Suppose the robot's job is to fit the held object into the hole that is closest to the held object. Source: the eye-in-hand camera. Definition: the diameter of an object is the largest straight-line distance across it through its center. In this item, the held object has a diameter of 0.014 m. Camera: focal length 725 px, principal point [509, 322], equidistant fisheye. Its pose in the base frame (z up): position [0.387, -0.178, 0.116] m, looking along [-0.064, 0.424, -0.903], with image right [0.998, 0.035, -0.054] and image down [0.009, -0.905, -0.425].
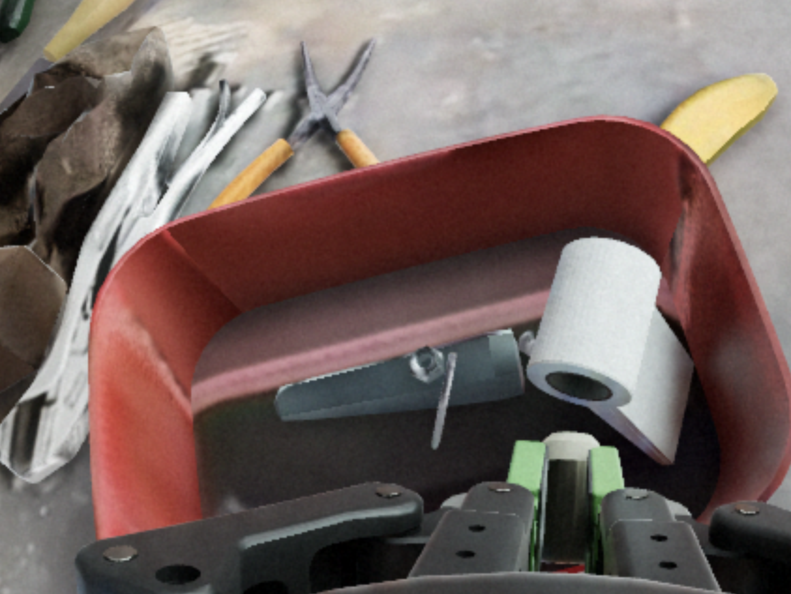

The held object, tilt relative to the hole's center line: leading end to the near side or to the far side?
Near side

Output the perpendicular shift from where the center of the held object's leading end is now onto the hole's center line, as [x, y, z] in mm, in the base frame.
[-1.5, 0.4, -1.9]

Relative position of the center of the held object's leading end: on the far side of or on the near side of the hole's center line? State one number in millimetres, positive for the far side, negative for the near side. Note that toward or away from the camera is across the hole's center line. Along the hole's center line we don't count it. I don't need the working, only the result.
-2.0

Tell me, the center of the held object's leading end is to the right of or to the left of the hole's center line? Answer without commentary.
Right

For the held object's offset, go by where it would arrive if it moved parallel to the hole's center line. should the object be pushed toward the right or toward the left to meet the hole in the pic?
toward the left

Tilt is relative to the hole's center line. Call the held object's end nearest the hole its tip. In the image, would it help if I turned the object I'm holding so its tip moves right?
Yes

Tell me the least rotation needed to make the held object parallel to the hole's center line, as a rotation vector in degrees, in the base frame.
[-5, 1, -12]

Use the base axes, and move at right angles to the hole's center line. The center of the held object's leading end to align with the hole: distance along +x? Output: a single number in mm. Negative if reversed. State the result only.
-1.5

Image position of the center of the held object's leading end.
[571, 436]

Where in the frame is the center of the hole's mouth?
[578, 386]

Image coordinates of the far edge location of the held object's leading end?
[569, 441]

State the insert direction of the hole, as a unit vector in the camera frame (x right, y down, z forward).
[0.28, -0.87, 0.39]

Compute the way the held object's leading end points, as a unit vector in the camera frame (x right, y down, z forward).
[0.07, -0.94, 0.33]

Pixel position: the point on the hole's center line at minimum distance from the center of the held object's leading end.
[564, 436]

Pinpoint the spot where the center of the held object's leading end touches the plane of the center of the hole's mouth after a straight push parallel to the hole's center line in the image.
[585, 385]
